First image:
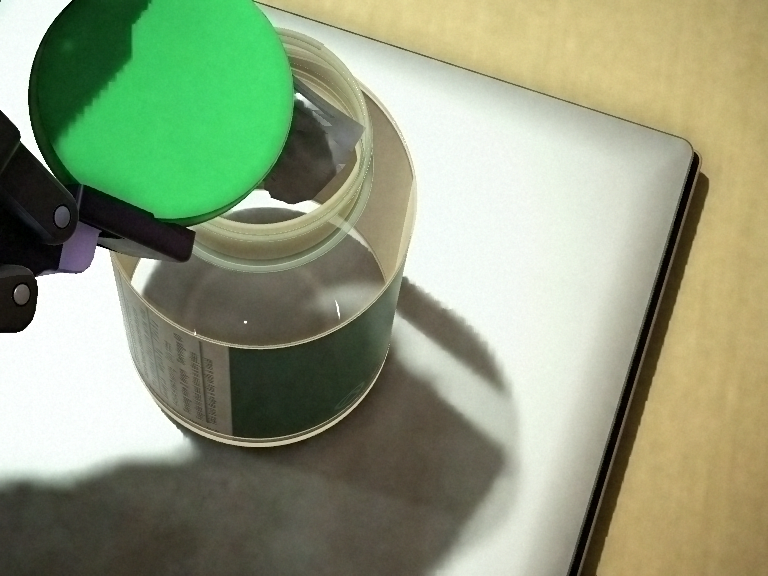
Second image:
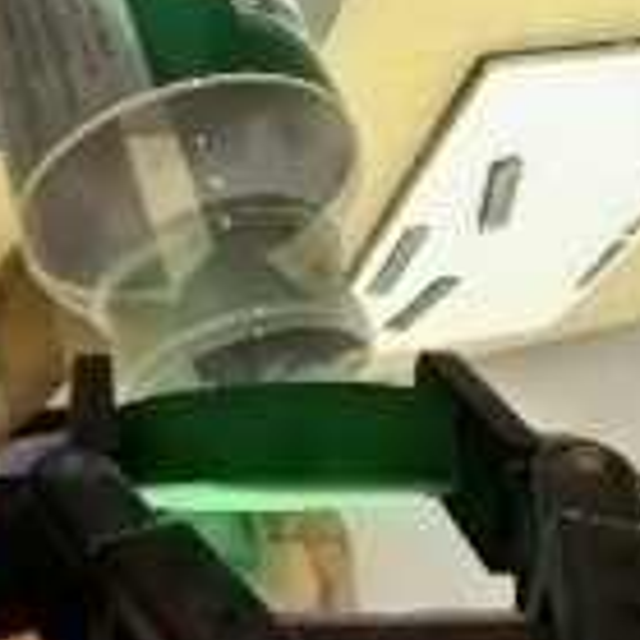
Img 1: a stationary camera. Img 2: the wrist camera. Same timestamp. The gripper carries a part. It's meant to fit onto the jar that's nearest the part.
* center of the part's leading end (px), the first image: (159, 100)
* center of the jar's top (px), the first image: (259, 125)
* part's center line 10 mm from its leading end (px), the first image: (165, 93)
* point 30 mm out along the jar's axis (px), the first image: (259, 75)
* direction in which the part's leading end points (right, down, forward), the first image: [-0.23, 0.06, 0.97]
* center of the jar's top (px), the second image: (251, 388)
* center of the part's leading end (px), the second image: (272, 416)
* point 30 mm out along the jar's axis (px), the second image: (300, 532)
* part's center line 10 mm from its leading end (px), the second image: (276, 474)
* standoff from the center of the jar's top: 14.7 mm
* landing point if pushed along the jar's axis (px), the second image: (246, 343)
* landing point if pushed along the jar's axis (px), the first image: (161, 124)
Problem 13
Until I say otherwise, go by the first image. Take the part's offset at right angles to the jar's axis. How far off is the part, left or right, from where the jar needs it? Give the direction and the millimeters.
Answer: 22.8 mm left
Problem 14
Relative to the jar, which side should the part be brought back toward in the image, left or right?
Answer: Right
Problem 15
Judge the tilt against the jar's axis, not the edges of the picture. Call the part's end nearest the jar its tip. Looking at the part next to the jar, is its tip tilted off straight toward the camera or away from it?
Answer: Its tip is tilted off away from the camera.
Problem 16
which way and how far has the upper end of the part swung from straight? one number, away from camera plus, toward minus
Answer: -14°
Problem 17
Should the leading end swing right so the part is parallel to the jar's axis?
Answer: yes
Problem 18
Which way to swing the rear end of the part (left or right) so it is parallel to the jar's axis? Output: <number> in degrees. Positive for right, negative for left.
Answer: -9
